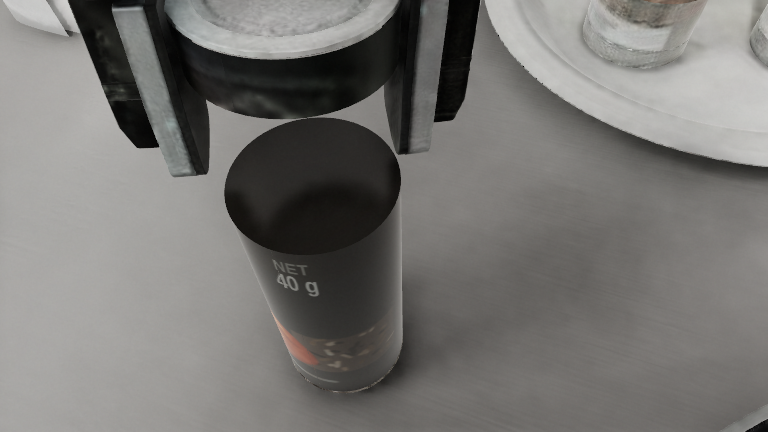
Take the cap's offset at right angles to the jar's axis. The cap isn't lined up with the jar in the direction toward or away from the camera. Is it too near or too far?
Too far
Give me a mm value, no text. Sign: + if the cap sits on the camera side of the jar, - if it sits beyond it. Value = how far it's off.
-5.0
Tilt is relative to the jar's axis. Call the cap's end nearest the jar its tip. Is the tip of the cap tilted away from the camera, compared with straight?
No
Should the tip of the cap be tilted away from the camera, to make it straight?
Yes
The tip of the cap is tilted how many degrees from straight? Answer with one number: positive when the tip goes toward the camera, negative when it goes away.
+3°
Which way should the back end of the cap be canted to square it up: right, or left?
It should be canted left.
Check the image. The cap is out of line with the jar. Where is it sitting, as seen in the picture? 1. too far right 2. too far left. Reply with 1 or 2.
1
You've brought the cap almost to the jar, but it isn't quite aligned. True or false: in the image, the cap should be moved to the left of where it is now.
True
